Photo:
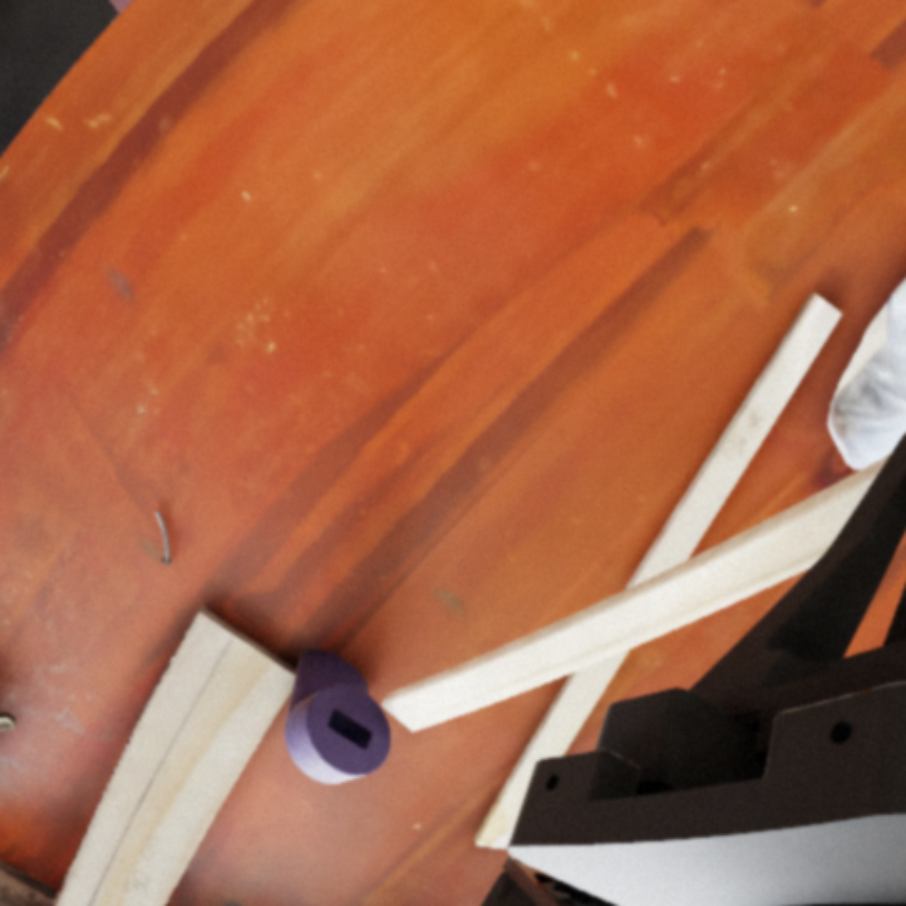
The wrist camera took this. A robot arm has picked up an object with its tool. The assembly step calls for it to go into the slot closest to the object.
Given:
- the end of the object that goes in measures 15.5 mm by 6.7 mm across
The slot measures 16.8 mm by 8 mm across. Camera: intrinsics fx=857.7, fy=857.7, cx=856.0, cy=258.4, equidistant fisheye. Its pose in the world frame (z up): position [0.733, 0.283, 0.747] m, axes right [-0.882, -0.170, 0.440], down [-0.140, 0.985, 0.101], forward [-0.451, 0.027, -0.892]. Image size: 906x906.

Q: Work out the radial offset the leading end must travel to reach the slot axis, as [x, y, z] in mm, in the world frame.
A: [13.7, -0.8, 10.3]
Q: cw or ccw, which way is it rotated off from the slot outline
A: cw
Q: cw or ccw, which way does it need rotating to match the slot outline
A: ccw
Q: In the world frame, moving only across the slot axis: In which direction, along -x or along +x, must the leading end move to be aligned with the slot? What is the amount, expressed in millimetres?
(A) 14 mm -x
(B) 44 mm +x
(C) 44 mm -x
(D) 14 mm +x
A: D
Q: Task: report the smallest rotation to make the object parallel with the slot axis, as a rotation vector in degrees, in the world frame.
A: [1, 0, 1]
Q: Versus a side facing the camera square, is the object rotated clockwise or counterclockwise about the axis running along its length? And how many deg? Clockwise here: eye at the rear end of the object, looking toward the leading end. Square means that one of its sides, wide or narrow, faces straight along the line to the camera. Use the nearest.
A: 30 degrees counterclockwise
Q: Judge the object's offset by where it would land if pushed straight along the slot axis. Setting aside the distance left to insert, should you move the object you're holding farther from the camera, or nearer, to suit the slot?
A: Nearer
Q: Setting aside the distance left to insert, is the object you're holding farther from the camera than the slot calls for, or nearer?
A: Farther
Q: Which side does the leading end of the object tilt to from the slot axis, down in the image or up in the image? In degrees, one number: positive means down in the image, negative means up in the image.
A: -1
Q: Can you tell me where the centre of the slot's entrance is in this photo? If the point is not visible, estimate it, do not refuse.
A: [350, 729]
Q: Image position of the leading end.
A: [399, 712]
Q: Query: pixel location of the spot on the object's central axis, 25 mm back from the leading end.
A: [432, 700]
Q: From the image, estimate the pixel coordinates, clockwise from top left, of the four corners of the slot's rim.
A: [334, 708], [373, 732], [365, 750], [326, 725]
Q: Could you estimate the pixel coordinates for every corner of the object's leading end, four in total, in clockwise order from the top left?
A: [387, 692], [419, 720], [412, 733], [379, 705]
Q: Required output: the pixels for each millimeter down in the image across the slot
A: 2.8
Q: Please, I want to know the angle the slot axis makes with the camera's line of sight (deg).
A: 26
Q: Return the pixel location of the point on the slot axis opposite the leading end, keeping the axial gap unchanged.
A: [361, 724]
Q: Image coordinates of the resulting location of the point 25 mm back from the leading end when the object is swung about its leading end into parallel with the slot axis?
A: [431, 698]
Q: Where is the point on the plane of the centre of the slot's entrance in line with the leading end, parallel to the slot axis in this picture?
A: [387, 718]
